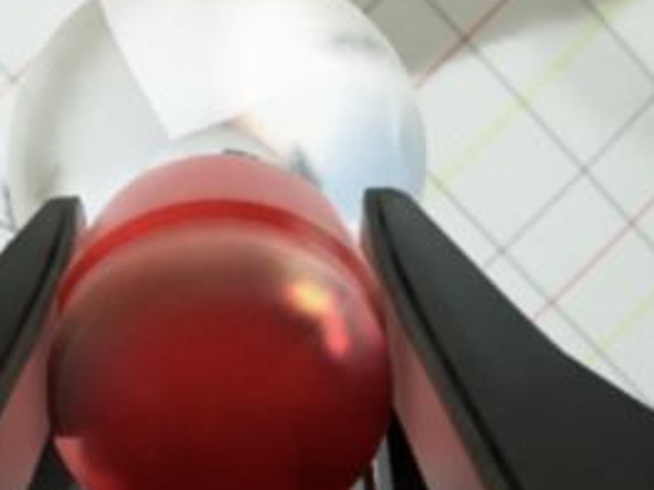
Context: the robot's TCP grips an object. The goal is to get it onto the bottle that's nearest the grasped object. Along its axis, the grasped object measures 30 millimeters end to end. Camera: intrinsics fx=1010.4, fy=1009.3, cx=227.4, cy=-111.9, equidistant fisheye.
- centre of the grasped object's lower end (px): [219, 287]
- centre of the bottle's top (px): [217, 234]
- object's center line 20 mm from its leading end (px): [219, 361]
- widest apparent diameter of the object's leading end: 282 px
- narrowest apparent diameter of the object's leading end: 260 px
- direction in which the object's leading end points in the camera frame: [-0.01, 0.08, 1.00]
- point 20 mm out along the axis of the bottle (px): [217, 282]
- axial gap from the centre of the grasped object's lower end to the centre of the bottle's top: 26.5 mm
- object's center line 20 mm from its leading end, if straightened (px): [220, 362]
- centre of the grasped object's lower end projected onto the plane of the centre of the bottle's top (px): [219, 221]
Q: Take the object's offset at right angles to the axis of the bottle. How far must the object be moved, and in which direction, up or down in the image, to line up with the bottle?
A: 1.6 mm down
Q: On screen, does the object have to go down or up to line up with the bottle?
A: Down
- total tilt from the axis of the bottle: 0 deg
